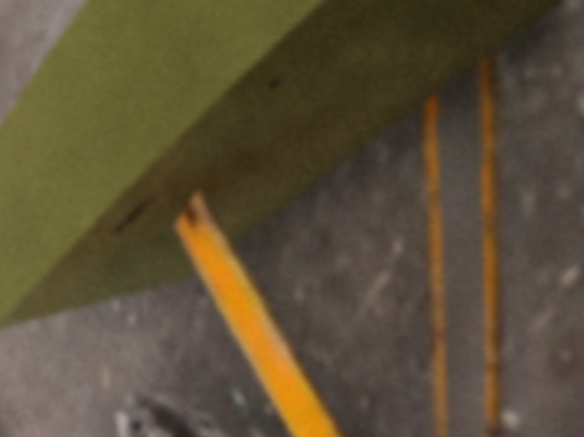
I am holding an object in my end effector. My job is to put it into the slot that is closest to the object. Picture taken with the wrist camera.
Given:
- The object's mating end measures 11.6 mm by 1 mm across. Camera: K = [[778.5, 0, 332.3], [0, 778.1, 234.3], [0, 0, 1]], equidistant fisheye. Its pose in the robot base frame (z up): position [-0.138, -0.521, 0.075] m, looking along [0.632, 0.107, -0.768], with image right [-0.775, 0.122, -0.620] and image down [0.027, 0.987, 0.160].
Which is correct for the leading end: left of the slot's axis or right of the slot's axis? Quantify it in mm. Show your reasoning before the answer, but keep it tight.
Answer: Leading end at x=187, y=207, slot at x=135, y=213
Gap along the axis ≈ 2.6 mm
Pushed straight in, it lands at x=180, y=192
Its miss has a component of 49.7 px right
Scale that way ≈ 6.57 px/mm
Offset = 49.7 / 6.57 = 7.6 mm
Answer: 7.6 mm right
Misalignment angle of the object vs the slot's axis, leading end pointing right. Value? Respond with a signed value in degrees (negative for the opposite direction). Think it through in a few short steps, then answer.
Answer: Leading end at x=187, y=207
30 mm back along its center line: x=286, y=382
If it were straight, that would be at x=271, y=390
The difference has a component of 17.4 px right
At about 6.9 px/mm, that's 17.4 / 6.9 = 2.5 mm
Its tail end leans asin(2.5 / 30) = 5° that way, so its leading end points left
Answer: -5
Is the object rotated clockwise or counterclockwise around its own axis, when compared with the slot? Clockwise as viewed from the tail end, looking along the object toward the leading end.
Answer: counterclockwise
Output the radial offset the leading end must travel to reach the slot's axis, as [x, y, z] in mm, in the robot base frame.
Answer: [4.9, 2.3, 5.3]
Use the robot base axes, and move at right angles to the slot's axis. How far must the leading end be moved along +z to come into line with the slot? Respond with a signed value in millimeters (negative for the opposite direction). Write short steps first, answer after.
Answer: Move right ≈ -7.6 mm, along [-0.59, -0.27, -0.76]
Move farther from the camera ≈ 0.7 mm, along [0.69, 0.32, -0.64]
z: -7.6 × -0.76 + 0.7 × -0.64 = 5.3 mm
Answer: +5.3
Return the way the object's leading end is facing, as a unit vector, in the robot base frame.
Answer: [0.47, -0.88, 0.06]
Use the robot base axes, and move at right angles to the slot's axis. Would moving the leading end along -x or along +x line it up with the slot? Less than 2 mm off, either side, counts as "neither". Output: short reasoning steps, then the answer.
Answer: Move right ≈ -7.6 mm, along [-0.59, -0.27, -0.76]
Move farther from the camera ≈ 0.7 mm, along [0.69, 0.32, -0.64]
x: -7.6 × -0.59 + 0.7 × 0.69 = 5.0 mm
Answer: +x
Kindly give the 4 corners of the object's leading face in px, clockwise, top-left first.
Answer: x=197, y=190, x=202, y=188, x=177, y=223, x=172, y=225
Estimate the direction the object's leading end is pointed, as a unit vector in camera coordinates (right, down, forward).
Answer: [-0.51, -0.85, 0.16]
